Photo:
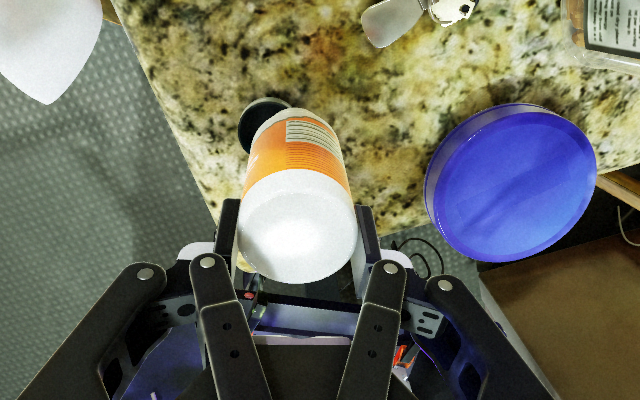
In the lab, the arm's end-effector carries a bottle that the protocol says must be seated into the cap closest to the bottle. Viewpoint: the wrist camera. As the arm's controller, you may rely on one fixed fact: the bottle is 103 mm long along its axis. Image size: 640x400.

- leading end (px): (295, 136)
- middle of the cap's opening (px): (269, 133)
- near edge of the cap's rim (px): (269, 103)
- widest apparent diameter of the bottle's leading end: 60 px
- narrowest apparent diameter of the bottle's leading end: 55 px
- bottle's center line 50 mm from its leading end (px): (296, 176)
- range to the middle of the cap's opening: 27.1 cm
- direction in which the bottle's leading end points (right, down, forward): [-0.06, -0.54, 0.84]
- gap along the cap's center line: 8.4 mm
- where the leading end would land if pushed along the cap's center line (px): (295, 132)

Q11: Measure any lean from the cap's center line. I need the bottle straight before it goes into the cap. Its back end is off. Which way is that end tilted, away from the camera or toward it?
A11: Away from the camera.

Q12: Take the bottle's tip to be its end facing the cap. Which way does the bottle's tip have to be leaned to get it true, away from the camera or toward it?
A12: Away

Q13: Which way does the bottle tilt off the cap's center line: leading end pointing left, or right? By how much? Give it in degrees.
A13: 0 deg

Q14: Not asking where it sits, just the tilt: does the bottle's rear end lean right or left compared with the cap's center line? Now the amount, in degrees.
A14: 0 deg

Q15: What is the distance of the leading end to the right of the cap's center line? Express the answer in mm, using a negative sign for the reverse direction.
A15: 16.0

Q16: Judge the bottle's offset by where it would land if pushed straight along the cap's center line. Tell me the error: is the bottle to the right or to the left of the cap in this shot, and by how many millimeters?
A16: To the right, 16.0 millimeters
